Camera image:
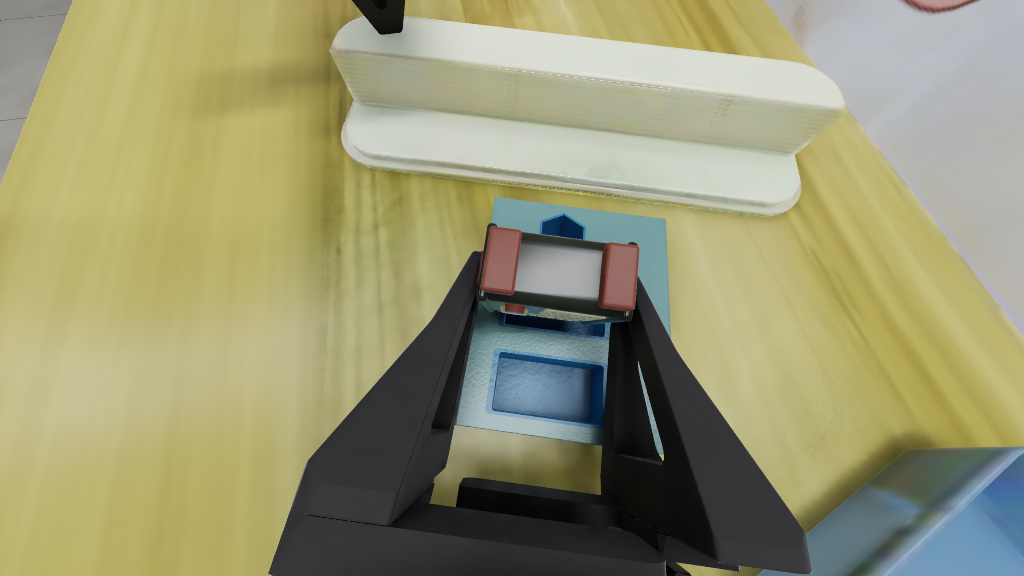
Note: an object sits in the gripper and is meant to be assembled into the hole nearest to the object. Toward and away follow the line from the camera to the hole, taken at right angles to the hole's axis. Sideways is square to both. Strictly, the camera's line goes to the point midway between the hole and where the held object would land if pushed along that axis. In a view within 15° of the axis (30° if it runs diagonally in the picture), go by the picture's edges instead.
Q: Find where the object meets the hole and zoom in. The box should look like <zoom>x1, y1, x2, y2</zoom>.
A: <zoom>440, 170, 650, 380</zoom>
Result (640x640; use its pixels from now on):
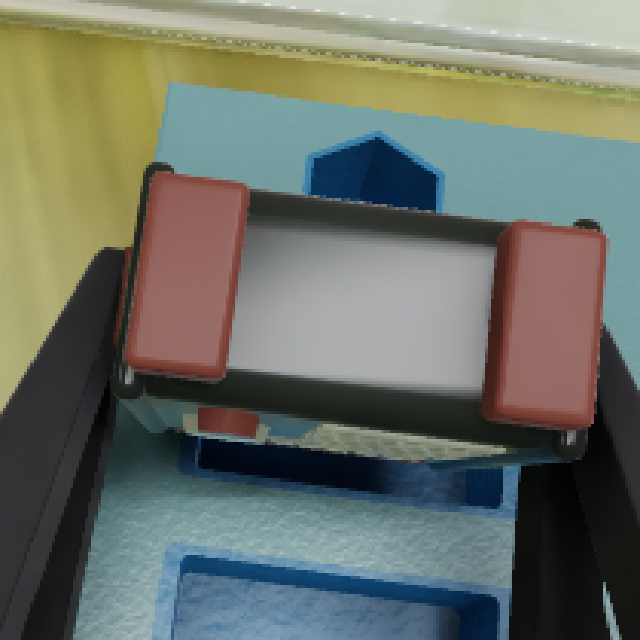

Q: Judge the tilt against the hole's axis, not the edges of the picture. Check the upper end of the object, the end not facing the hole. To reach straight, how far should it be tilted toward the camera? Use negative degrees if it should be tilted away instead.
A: -11°

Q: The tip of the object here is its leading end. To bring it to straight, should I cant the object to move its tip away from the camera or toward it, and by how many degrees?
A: Tip toward the camera, 11°

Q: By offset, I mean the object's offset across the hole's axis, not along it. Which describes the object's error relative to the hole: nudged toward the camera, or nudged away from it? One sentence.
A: It's nudged away from the camera.

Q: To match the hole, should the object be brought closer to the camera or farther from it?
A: Closer

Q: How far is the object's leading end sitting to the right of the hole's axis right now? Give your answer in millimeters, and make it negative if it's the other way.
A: -9.8

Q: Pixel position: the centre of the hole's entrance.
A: (354, 411)

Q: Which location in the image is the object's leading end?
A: (304, 375)

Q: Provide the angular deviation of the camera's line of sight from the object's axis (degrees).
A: 9

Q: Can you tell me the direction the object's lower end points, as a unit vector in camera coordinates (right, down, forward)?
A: [-0.01, 0.14, 0.99]

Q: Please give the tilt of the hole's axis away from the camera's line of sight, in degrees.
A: 19

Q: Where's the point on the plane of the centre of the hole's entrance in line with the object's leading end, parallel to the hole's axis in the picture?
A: (302, 380)
